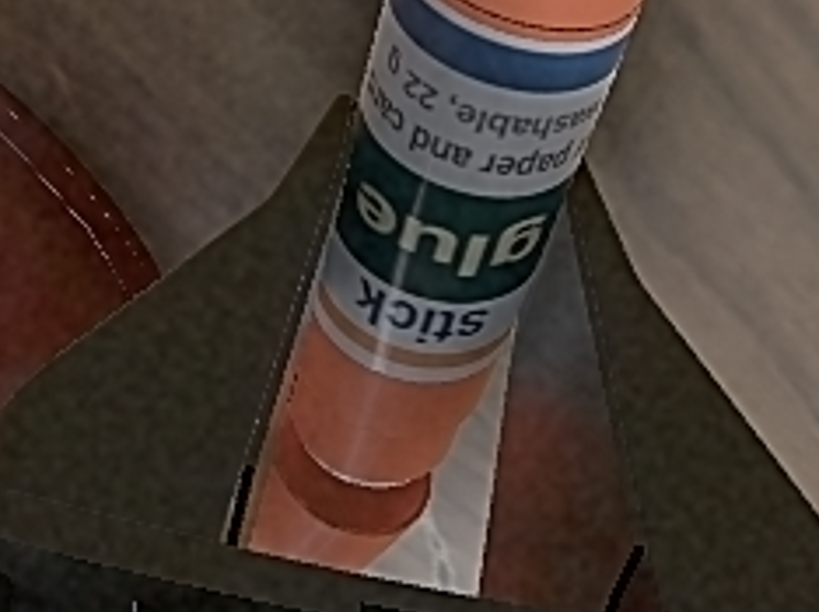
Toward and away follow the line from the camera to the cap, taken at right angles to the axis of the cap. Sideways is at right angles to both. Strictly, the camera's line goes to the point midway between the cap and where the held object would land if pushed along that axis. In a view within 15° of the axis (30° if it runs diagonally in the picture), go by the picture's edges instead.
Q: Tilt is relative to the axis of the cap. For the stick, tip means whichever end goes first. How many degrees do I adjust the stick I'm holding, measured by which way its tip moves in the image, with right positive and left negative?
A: -15°
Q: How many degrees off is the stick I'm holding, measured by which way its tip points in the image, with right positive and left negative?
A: 15°
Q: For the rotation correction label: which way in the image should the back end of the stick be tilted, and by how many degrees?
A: Right, 15°
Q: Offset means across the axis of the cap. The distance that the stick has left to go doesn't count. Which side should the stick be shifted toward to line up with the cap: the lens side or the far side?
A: the lens side
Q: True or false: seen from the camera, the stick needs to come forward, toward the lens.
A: True
